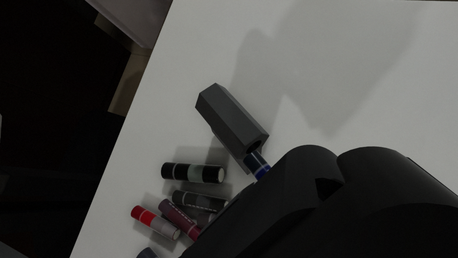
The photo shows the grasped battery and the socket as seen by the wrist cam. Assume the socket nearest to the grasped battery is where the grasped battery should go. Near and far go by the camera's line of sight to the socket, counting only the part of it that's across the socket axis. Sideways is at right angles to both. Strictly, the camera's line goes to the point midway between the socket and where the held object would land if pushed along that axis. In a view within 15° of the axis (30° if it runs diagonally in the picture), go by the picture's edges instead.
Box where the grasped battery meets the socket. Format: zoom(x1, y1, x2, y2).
zoom(200, 100, 300, 200)
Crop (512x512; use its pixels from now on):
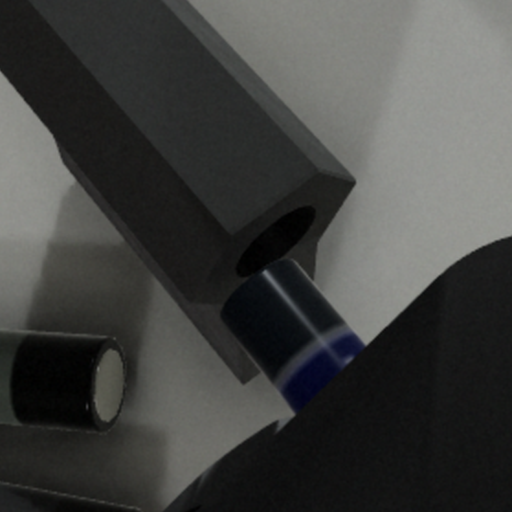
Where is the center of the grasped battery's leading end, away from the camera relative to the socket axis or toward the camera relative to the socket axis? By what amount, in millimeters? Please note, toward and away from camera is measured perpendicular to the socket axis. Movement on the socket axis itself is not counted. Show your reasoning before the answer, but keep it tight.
Leading end at x=250, y=281, socket at x=276, y=242
Gap along the axis ≈ 3.1 mm
Pushed straight in, it lands at x=232, y=261
Its miss has a component of 13.9 px toward the camera
Scale that way ≈ 2.84 px/mm
Offset = 13.9 / 2.84 = 4.9 mm
So: toward, 4.9 mm
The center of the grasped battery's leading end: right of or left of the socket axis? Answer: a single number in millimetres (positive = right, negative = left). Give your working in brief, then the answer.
Leading end at x=250, y=281, socket at x=276, y=242
Gap along the axis ≈ 3.1 mm
Pushed straight in, it lands at x=232, y=261
Its miss has a component of 45.1 px left
Scale that way ≈ 8.97 px/mm
Offset = 45.1 / 8.97 = 5.0 mm
So: -5.0
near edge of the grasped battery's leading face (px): x=240, y=271
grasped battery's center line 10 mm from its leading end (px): x=308, y=352
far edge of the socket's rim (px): x=285, y=254
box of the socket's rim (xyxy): [235, 205, 315, 277]
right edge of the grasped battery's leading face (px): x=287, y=251
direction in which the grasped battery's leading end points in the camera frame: [-0.58, -0.70, 0.42]
